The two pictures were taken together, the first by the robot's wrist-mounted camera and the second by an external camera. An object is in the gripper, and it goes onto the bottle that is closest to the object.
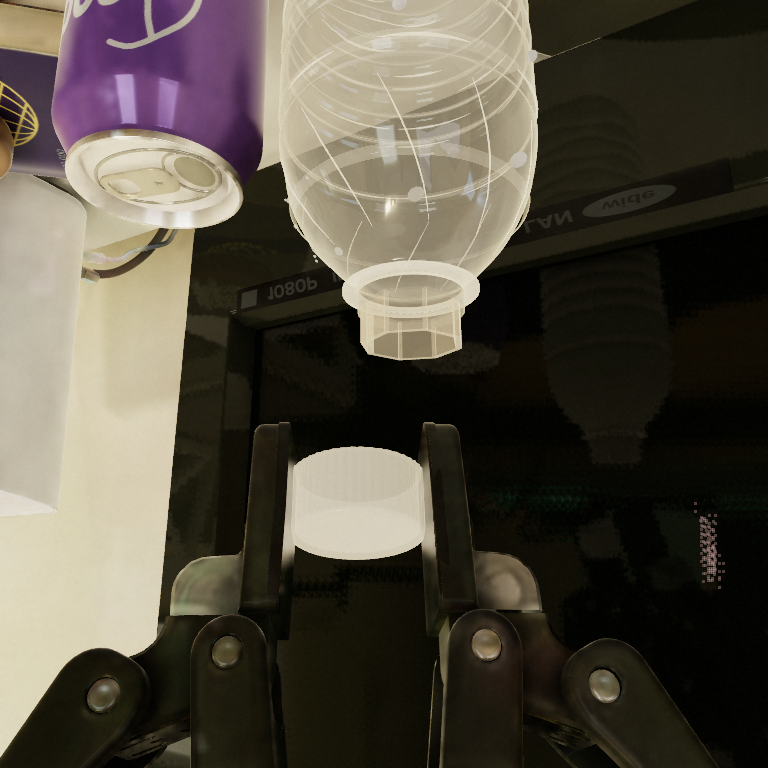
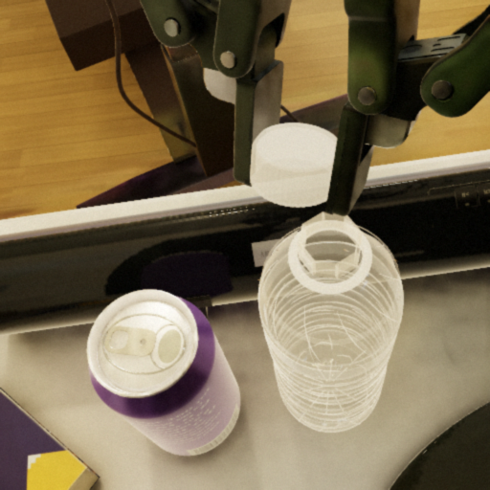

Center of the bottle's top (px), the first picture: (412, 345)
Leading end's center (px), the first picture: (357, 478)
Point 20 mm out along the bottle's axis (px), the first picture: (414, 431)
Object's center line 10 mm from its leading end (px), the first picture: (357, 521)
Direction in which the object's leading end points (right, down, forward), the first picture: [-0.02, -0.83, 0.56]
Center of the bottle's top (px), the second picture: (330, 238)
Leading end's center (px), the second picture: (294, 180)
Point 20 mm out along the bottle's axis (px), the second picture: (330, 208)
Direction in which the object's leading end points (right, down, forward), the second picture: [-0.02, 0.74, 0.67]
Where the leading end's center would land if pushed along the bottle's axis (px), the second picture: (298, 228)
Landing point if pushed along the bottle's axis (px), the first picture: (357, 345)
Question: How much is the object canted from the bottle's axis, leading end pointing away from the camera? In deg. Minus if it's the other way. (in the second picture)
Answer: -18
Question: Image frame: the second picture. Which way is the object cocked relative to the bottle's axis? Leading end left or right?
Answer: Left
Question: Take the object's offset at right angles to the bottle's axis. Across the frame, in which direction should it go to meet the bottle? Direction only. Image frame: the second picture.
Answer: right
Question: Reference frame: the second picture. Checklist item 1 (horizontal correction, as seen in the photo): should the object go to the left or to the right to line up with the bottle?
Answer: Right
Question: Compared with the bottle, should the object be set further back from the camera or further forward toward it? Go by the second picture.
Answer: Further forward
